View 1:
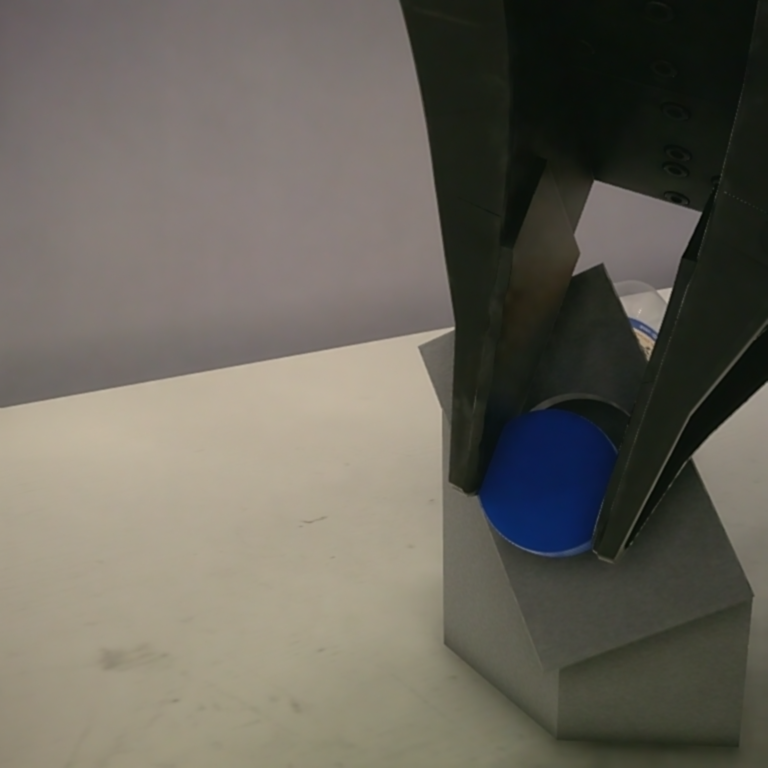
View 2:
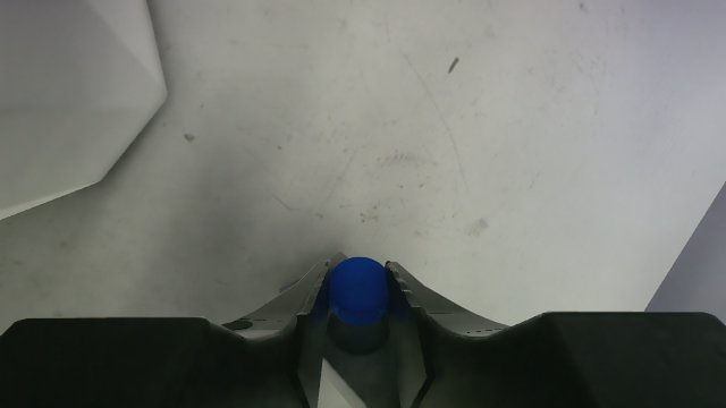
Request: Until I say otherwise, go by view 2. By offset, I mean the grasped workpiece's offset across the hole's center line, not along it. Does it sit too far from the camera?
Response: Yes.
